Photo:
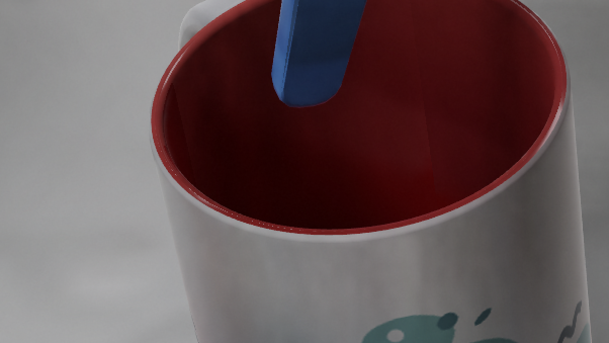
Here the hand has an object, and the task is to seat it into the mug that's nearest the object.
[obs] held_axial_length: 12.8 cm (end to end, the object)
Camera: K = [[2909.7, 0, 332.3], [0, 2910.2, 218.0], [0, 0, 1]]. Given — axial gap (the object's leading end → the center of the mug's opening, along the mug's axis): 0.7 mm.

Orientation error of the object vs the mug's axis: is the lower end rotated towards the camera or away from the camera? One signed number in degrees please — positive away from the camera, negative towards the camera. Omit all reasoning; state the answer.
3
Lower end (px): (301, 99)
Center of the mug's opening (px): (357, 93)
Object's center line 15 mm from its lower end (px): (315, 40)
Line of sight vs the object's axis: 50°
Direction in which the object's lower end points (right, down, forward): [-0.18, 0.73, 0.67]
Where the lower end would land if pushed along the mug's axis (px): (302, 102)
